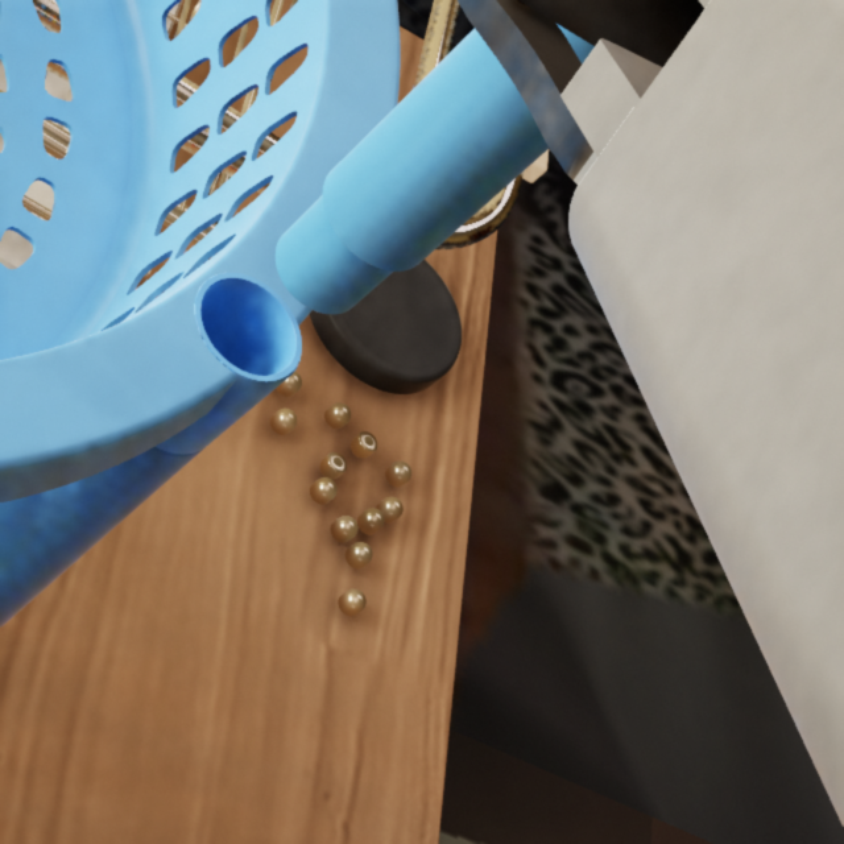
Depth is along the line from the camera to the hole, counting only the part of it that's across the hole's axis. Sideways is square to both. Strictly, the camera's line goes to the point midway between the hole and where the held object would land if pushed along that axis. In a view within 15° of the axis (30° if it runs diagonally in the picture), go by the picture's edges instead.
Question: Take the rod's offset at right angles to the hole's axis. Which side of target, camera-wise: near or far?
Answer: Near.

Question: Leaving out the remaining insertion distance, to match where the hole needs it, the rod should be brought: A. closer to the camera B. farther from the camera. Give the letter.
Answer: B

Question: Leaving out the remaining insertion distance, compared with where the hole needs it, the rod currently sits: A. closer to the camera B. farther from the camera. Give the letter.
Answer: A

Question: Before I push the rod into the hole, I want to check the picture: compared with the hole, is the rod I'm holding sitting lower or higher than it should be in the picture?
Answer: lower

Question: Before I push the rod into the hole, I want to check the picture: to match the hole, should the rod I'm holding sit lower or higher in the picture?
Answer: higher

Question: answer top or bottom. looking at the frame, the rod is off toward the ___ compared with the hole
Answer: bottom
